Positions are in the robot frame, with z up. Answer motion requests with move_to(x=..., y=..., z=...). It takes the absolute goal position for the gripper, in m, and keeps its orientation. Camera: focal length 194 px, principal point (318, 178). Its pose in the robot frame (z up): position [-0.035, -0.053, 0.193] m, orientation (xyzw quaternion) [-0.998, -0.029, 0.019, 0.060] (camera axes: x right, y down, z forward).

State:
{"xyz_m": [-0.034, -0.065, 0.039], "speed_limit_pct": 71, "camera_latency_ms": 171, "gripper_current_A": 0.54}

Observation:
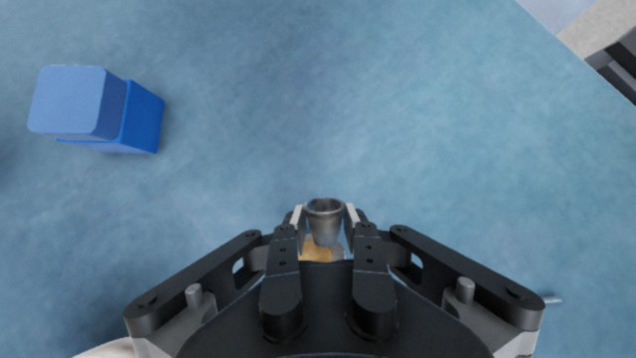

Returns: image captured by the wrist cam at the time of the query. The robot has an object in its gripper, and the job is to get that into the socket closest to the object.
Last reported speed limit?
71%

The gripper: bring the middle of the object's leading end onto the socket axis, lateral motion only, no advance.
move_to(x=-0.044, y=-0.072, z=0.049)
